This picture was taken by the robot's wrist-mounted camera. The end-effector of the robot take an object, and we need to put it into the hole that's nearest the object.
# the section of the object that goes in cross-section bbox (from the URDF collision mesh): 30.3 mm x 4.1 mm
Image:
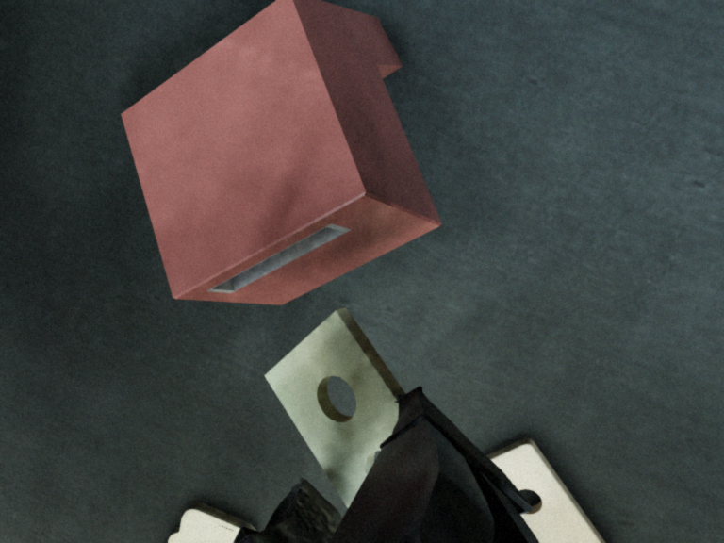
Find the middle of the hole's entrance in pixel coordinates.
(277, 261)
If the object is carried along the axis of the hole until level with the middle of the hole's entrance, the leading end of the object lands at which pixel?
(277, 264)
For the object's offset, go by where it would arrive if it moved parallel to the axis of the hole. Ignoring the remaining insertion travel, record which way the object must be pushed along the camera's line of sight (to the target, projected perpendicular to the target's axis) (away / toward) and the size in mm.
Toward, 2.3 mm
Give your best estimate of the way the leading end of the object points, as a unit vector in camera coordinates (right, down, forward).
[-0.56, -0.80, 0.22]
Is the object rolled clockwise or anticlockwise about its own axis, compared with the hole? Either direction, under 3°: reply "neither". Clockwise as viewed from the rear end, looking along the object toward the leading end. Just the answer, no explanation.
Anticlockwise
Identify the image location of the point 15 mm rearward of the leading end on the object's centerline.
(337, 395)
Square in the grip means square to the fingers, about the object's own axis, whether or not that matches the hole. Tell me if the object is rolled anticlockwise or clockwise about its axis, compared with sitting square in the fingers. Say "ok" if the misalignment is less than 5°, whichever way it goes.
Anticlockwise
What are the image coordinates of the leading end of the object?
(302, 342)
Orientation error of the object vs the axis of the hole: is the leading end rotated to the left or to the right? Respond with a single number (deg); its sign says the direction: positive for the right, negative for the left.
-14
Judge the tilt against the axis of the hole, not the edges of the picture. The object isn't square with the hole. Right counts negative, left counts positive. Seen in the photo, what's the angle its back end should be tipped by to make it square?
14°
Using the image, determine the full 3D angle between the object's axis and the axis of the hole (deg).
14
